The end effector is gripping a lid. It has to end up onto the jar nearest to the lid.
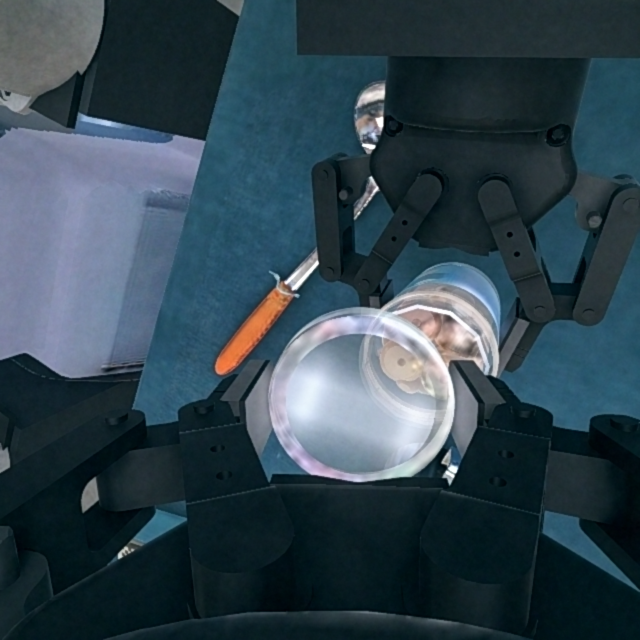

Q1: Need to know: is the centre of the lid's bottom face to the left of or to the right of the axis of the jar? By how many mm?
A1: left, 13 mm
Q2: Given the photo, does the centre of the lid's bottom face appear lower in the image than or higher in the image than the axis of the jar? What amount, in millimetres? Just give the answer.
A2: higher, 3 mm
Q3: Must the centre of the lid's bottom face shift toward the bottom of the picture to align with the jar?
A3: yes
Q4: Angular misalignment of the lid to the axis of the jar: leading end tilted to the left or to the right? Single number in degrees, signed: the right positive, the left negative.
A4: -15
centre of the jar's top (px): [420, 366]
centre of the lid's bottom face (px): [359, 392]
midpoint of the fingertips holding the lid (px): [359, 392]
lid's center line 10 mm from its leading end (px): [359, 404]
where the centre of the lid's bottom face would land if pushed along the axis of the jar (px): [388, 355]
